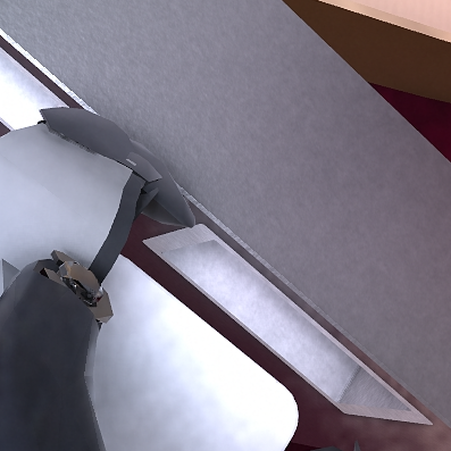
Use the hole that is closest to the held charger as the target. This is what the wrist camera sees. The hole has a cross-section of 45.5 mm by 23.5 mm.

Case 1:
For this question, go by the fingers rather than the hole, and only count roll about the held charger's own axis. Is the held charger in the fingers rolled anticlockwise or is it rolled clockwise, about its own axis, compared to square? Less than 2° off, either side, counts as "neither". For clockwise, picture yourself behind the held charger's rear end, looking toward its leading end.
anticlockwise

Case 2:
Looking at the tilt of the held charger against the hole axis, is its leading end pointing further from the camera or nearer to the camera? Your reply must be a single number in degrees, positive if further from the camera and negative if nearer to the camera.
1

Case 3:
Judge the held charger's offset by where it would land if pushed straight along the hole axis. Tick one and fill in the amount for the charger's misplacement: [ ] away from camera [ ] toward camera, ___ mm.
Toward camera, 3.1 mm

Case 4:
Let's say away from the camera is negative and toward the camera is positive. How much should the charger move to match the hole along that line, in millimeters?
-3.1 mm

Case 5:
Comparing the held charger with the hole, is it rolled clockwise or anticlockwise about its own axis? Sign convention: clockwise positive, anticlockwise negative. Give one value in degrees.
-3
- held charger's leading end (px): [184, 328]
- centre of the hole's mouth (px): [281, 329]
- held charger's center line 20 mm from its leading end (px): [117, 427]
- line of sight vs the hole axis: 72°
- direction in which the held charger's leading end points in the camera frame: [0.56, -0.75, 0.35]
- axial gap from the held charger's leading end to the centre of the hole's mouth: 10.5 mm
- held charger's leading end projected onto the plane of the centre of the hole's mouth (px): [218, 279]
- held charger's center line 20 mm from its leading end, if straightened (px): [116, 427]
